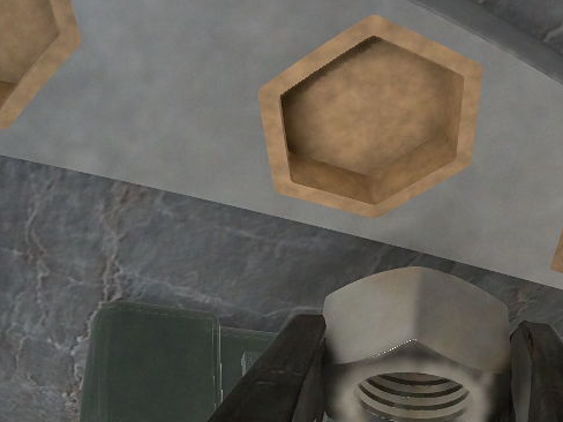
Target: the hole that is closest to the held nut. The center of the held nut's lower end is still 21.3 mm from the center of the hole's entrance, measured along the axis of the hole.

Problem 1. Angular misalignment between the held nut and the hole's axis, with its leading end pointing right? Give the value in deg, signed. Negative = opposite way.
16
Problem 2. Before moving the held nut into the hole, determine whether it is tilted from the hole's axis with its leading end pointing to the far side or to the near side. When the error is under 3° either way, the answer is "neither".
Far side
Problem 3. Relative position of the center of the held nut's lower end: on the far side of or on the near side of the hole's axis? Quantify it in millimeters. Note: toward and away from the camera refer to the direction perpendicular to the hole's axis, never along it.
17.9 mm to the far side
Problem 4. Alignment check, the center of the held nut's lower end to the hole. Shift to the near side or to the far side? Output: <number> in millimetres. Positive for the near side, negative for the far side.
17.9
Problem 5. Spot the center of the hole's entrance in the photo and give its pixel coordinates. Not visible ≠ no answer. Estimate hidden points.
[373, 129]
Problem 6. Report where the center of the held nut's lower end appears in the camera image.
[415, 323]
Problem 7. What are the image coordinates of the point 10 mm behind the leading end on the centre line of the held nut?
[412, 387]
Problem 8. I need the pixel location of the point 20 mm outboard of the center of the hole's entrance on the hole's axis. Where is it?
[404, 225]
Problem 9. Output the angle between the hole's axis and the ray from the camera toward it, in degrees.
35
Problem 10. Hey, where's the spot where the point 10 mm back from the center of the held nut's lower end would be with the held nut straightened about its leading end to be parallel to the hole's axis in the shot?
[433, 385]
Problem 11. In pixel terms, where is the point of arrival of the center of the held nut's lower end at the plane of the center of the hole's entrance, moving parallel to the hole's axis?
[385, 219]
